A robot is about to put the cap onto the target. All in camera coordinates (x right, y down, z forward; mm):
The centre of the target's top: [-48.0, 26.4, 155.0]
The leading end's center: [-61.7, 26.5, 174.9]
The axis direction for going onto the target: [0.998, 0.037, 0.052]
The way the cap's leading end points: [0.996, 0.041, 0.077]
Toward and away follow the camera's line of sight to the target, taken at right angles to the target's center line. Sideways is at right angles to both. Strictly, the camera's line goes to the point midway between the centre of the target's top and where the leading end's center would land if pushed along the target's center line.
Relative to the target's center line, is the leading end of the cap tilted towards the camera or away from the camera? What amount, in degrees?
1 deg away
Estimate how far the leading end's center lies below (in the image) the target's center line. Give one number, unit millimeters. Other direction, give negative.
-2.9
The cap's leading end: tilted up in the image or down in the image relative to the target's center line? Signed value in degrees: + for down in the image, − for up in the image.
0
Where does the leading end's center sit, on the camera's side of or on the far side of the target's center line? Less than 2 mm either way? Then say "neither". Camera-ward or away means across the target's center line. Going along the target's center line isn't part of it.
Far side
